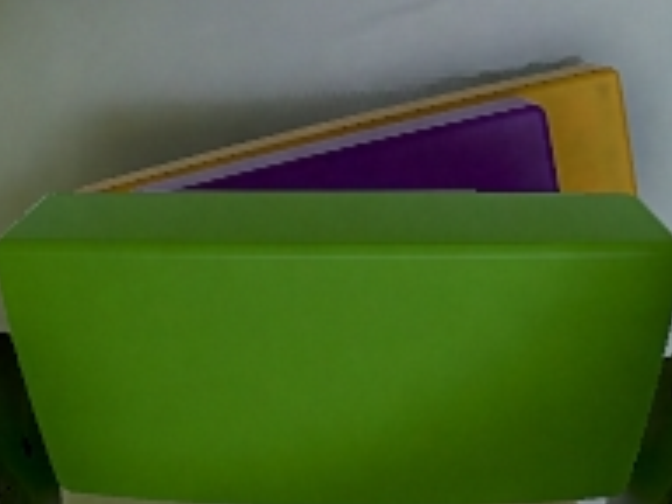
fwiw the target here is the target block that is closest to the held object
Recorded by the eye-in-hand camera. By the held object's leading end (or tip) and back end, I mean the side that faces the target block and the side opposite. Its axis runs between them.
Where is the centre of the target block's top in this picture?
(342, 264)
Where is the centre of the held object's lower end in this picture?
(339, 323)
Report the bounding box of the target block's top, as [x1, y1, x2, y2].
[97, 100, 581, 403]
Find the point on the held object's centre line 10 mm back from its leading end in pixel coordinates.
(335, 380)
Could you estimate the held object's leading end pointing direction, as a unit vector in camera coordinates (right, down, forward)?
[-0.01, -0.39, 0.92]
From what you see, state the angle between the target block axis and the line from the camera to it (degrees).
19°
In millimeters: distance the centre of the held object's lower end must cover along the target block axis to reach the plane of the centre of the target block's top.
19.5 mm
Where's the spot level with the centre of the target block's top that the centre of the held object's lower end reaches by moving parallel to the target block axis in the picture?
(343, 261)
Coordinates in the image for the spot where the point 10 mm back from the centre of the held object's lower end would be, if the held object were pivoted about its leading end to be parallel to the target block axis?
(335, 368)
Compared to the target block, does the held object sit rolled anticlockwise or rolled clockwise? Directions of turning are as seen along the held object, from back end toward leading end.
Clockwise
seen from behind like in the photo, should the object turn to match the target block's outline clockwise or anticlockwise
anticlockwise
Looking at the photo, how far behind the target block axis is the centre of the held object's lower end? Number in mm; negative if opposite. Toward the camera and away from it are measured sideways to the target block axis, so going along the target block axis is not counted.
-0.5
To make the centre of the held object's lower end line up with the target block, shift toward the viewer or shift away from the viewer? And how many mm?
Away, 0.5 mm
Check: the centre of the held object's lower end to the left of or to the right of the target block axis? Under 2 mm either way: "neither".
neither
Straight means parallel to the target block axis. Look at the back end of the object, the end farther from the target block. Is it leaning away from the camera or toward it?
Away
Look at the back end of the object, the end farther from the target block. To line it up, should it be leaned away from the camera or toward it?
Toward it
